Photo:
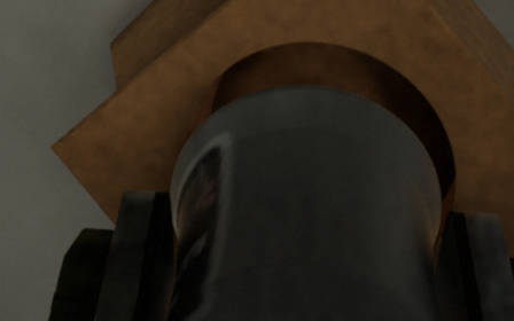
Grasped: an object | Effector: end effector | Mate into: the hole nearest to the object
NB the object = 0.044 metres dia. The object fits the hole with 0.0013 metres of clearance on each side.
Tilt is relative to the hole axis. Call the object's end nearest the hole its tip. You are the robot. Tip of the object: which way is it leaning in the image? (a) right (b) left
b
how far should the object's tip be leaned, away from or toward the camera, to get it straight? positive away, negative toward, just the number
+5.0°
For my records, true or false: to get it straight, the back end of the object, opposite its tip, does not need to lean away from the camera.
True
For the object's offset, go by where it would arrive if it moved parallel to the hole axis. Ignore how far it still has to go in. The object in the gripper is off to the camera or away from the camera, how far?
Away from the camera, 2 mm.
